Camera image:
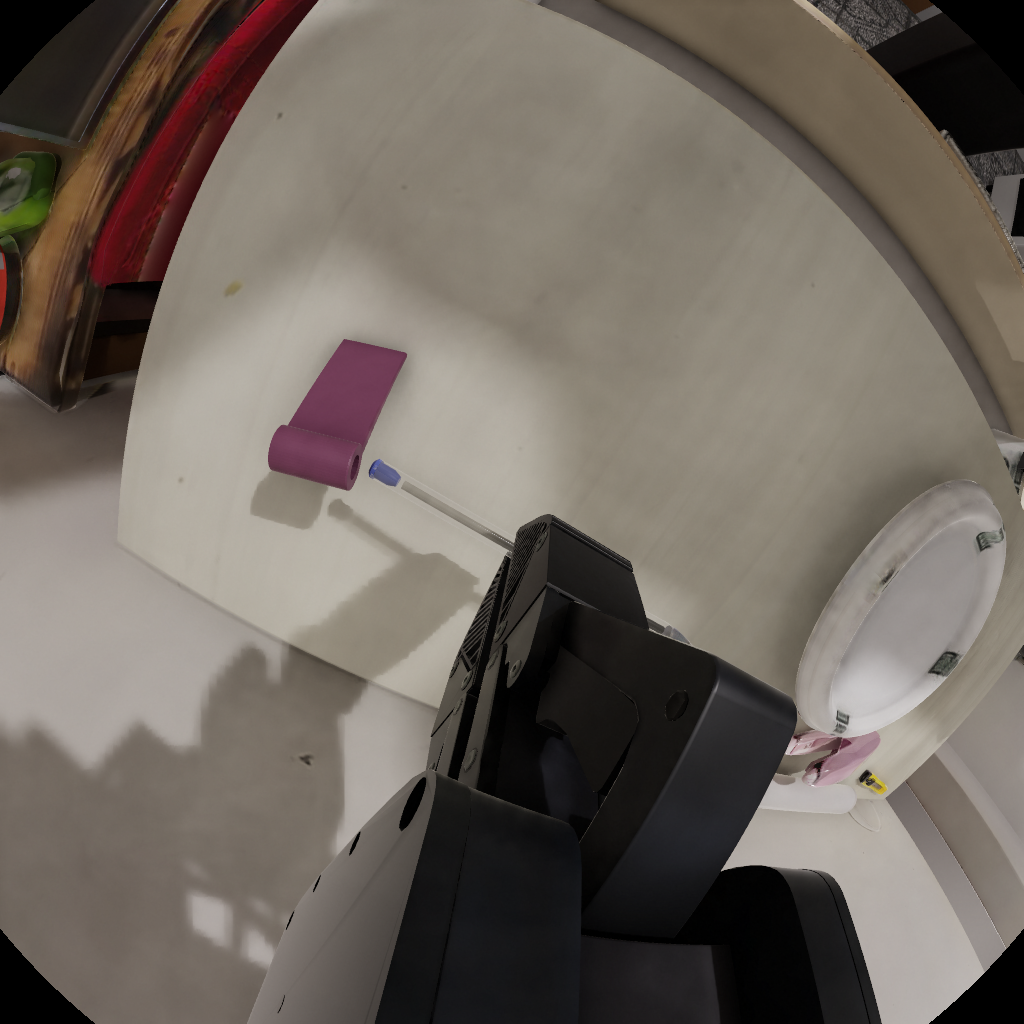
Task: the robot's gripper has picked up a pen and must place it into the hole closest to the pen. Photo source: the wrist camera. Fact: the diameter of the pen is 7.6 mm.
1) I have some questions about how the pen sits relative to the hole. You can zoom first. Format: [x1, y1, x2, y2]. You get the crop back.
[330, 400, 450, 520]
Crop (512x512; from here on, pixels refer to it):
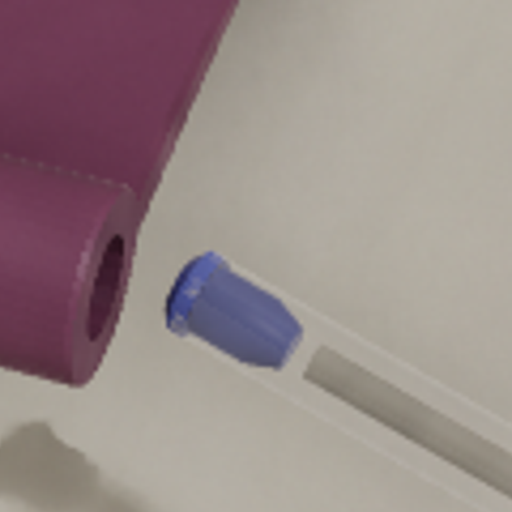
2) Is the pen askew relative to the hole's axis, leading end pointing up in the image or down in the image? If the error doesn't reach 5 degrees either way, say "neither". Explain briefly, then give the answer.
Leading end at [180, 284]
20 mm back along its center line: [384, 403]
If it were straight, that would be at [409, 343]
The difference has a component of 64.0 px down in the image
At about 12.12 px/mm, that's 64.0 / 12.12 = 5.3 mm
Its tail end leans asin(5.3 / 20) = 15° that way, so its leading end points up in the image
Answer: Up
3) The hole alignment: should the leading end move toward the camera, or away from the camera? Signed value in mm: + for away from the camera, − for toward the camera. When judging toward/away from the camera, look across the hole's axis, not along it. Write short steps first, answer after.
Leading end at [180, 284], hole at [105, 287]
Gap along the axis ≈ 4.6 mm
Pushed straight in, it lands at [129, 271]
Its miss has a component of 19.0 px away from the camera
Scale that way ≈ 2.63 px/mm
Offset = 19.0 / 2.63 = 7.2 mm
Answer: -7.2
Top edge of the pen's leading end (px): [203, 244]
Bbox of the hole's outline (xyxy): [87, 233, 123, 341]
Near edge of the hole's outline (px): [93, 284]
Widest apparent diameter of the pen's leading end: 89 px
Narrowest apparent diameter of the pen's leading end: 19 px
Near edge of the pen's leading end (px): [171, 281]
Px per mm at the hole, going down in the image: 12.6
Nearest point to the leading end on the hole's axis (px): [158, 301]
